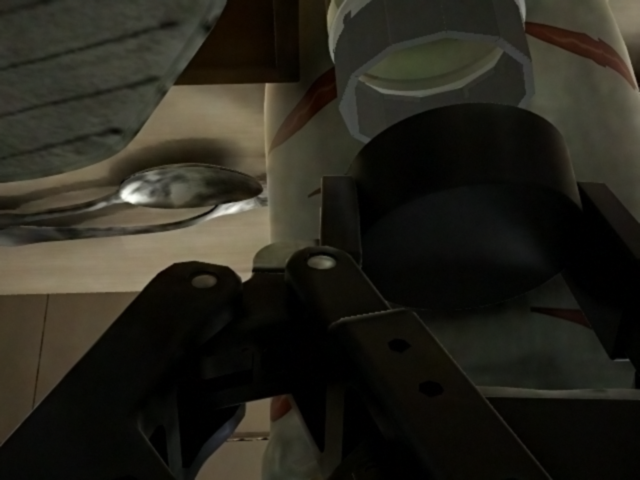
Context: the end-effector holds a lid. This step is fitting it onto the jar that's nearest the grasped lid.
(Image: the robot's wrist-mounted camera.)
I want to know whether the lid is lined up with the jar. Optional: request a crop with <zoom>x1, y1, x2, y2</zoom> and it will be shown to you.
<zoom>260, 0, 610, 350</zoom>
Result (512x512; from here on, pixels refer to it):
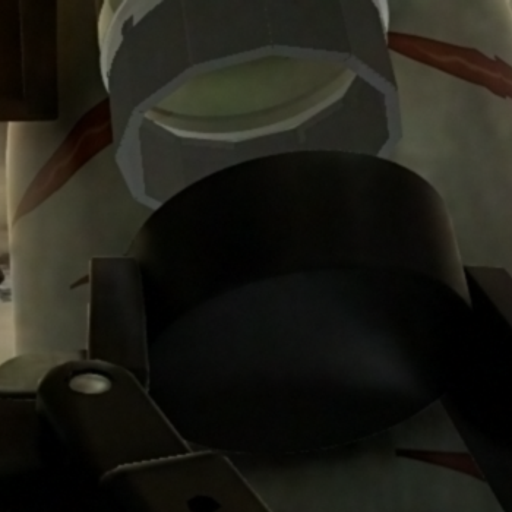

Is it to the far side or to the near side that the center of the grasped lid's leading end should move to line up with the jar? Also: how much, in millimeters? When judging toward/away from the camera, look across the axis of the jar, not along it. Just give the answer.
near side, 7.9 mm

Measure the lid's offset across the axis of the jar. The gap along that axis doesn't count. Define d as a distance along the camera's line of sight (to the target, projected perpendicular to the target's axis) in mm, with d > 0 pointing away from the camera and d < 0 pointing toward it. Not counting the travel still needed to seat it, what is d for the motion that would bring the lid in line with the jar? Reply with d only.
-7.9

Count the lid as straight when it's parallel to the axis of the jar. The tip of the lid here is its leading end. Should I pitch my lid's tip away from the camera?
No.

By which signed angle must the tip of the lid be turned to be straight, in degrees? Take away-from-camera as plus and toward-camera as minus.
-6°

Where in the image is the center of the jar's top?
(259, 149)

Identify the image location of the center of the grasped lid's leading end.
(283, 264)

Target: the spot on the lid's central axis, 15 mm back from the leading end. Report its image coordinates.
(297, 344)

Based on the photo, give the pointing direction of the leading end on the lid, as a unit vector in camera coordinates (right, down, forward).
[-0.03, -0.82, 0.57]

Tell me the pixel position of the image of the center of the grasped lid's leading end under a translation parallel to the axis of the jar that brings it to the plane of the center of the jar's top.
(270, 178)
